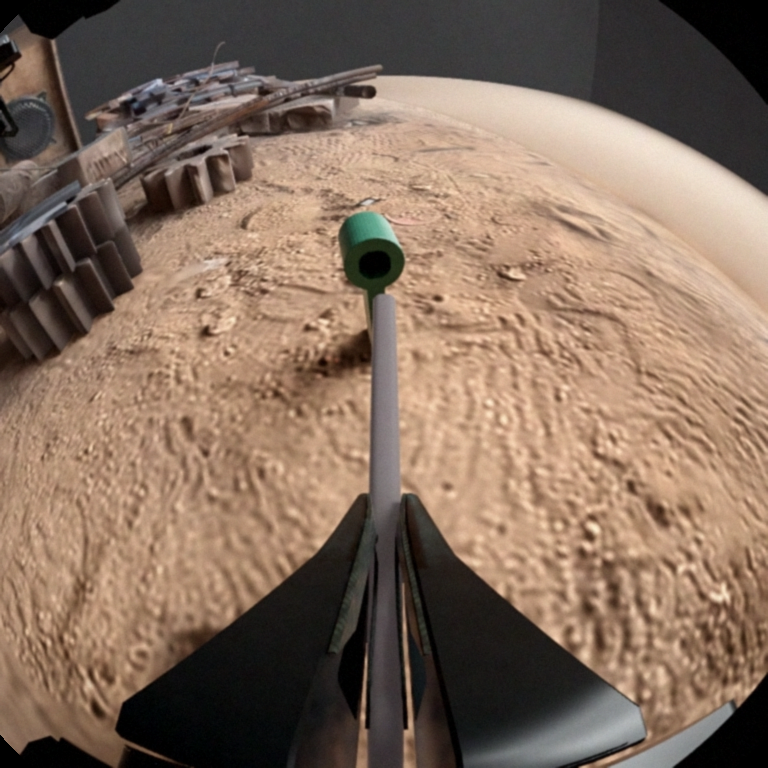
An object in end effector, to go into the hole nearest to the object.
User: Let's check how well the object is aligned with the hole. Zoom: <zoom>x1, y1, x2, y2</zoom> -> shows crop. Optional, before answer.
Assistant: <zoom>300, 240, 470, 410</zoom>
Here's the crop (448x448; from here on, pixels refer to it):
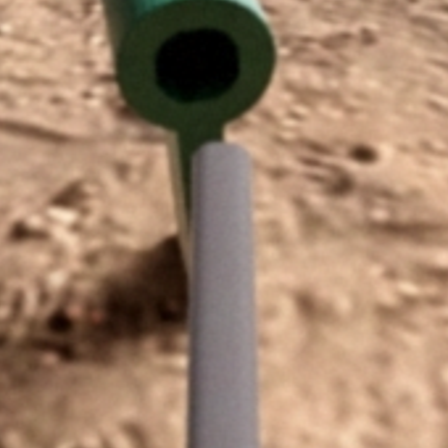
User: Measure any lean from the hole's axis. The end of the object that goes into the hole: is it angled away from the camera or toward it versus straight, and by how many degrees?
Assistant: Toward the camera, 3°
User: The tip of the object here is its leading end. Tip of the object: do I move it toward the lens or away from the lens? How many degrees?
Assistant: Away from the lens, 3°
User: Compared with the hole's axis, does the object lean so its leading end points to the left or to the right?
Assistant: right
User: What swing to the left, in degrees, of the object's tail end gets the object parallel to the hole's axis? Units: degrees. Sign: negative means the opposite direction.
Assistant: -12
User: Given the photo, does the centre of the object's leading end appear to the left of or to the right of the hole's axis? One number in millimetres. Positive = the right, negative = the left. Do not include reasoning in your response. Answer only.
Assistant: -1
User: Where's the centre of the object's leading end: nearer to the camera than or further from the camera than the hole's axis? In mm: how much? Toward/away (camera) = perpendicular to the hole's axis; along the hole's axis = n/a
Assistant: further, 4 mm
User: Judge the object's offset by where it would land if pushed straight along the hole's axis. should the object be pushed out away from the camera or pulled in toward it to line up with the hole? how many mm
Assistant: pulled in toward the camera, 4 mm
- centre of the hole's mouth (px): (197, 66)
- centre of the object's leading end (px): (222, 164)
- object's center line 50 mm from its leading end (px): (223, 428)
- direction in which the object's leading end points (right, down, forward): [0.00, -0.82, 0.58]
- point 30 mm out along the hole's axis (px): (229, 162)
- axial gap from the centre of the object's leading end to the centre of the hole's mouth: 25 mm
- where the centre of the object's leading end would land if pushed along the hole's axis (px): (197, 86)
